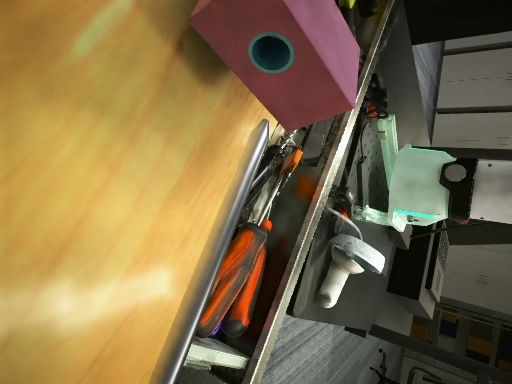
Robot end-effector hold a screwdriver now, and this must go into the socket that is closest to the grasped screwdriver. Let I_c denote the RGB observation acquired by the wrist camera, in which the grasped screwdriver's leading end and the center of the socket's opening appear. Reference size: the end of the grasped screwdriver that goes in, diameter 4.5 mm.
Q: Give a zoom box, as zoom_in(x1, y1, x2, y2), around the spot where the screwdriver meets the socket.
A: zoom_in(150, 0, 420, 270)
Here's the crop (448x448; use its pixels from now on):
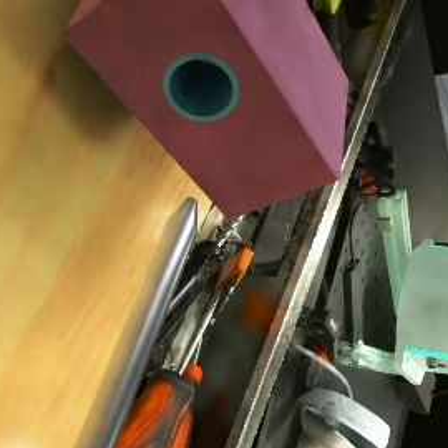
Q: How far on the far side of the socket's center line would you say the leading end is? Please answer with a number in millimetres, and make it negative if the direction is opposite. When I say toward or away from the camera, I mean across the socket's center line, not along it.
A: 0.9
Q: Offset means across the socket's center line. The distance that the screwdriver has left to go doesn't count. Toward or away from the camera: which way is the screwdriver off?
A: Away from the camera
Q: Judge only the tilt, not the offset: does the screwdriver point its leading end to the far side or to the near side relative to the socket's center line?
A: Near side
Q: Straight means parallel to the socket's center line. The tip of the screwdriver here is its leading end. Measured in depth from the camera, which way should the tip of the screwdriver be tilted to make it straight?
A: Away from the camera
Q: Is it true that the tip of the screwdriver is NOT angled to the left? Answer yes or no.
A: yes
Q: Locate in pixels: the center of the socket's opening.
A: (200, 89)
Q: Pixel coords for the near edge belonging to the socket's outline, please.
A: (208, 60)
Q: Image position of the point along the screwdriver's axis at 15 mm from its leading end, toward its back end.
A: (151, 299)
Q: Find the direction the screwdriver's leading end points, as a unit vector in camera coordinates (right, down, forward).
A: [0.34, -0.88, 0.33]
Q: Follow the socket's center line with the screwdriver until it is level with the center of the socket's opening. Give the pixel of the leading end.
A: (219, 100)
